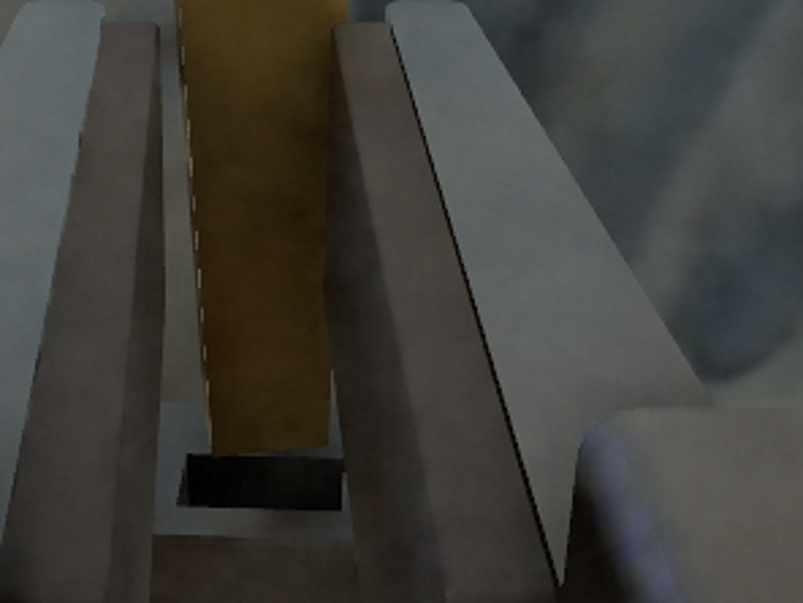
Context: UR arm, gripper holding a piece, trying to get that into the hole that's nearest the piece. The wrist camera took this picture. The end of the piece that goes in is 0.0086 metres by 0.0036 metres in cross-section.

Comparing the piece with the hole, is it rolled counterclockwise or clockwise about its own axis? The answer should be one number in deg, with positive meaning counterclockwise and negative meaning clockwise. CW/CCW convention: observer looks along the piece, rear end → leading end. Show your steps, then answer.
Across its leading end, its midline runs from (208,441) to (323,426)
Matched to the hole, that would run from (208,430) to (324,436)
So it's rolled about 14° counterclockwise
Final answer: +14
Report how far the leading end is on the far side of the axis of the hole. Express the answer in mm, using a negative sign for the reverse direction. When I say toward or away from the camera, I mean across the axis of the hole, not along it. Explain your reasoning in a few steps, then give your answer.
Leading end at (266,433), hole at (261,481)
Gap along the axis ≈ 0.6 mm
Pushed straight in, it lands at (266,441)
Its miss has a component of 40.4 px to the far side
Scale that way ≈ 9.25 px/mm
Offset = 40.4 / 9.25 = 4.4 mm
Final answer: +4.4
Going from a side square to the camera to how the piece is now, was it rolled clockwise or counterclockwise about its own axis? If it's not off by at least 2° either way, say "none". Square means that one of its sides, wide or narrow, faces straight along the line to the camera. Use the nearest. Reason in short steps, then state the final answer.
Across its leading end, its midline runs from (208,441) to (323,426)
Square to the camera, that would run from (208,434) to (324,432)
So it's rolled about 9° counterclockwise
Final answer: Counterclockwise
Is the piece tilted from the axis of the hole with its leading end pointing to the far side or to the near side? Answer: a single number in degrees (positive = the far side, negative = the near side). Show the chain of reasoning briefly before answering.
If it were straight, the piece would be seen about 54° from end-on
It's seen about 43° from end-on
Its rear end leans 54 - 43 = 11° to the near side, so its leading end points to the far side
Final answer: +11
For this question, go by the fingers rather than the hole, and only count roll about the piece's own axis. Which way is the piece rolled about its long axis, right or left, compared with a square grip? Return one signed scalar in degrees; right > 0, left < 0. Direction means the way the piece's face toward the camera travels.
+8
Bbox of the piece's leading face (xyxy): [205, 407, 328, 461]
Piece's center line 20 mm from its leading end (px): (263,202)
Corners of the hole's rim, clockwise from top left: (186,453), (344,458), (341,511), (175,506)
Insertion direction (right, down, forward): [0.02, 0.89, 0.46]
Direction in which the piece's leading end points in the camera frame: [0.01, 0.78, 0.62]
